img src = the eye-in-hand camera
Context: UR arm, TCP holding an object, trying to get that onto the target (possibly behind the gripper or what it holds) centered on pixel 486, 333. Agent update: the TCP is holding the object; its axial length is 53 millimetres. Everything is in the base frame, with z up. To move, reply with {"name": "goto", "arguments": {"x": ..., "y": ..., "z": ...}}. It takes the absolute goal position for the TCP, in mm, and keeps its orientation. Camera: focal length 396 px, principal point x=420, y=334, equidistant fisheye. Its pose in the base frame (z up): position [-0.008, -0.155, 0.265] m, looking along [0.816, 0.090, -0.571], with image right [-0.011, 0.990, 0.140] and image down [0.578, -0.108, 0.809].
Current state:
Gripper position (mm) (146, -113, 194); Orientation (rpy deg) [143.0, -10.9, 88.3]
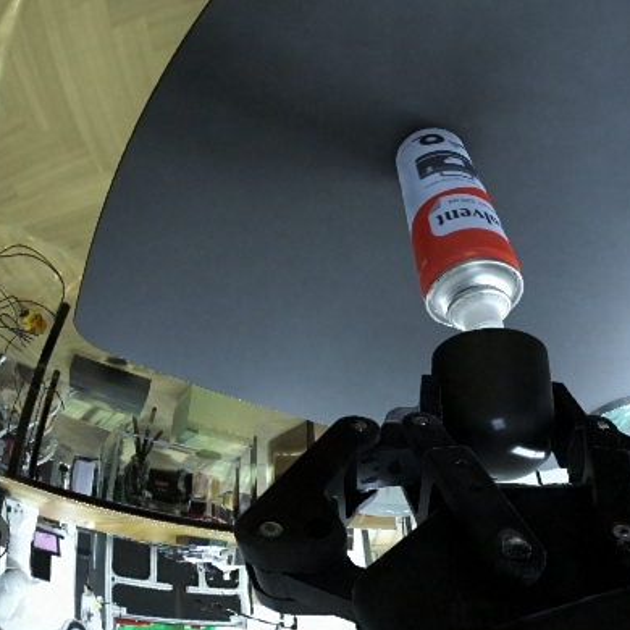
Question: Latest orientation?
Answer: [143.0, -10.9, 88.3]
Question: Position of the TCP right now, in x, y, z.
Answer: (146, -113, 194)
